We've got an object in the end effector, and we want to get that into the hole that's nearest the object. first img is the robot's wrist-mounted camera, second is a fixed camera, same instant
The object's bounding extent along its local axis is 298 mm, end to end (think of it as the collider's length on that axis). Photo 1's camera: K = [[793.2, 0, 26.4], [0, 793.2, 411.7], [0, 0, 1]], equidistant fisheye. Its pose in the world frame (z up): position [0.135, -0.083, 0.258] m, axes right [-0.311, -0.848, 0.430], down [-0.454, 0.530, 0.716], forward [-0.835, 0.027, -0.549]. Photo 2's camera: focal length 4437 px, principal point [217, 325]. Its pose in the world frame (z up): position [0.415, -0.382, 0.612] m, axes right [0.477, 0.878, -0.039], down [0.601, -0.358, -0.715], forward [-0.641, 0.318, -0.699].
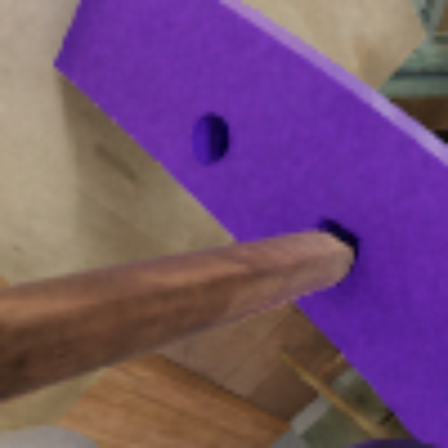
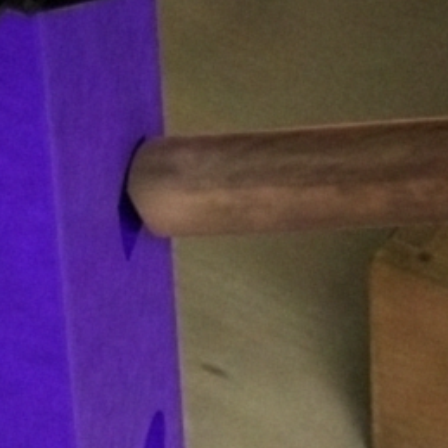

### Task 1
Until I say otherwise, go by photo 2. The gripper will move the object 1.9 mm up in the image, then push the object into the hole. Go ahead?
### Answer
Not yet. That move goes the wrong way. Tilt the object's rear end 9° down in the image and 16° away from the camera, pivoting on its leading end. Shift the object 1.9 mm down in the image. Then guide it straight in.
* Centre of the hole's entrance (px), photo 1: [330, 251]
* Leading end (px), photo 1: [328, 257]
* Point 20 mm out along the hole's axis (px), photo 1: [286, 246]
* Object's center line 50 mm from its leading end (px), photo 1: [256, 273]
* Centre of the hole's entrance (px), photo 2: [133, 198]
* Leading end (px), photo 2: [147, 187]
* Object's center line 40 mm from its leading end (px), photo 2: [384, 177]
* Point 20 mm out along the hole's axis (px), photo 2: [260, 215]
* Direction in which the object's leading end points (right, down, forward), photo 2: [-0.89, 0.02, 0.45]
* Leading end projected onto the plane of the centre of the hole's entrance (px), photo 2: [134, 186]
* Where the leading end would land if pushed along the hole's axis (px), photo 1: [332, 257]
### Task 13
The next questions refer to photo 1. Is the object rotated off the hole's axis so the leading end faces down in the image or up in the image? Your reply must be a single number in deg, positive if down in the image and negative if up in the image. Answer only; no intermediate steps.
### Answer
-5
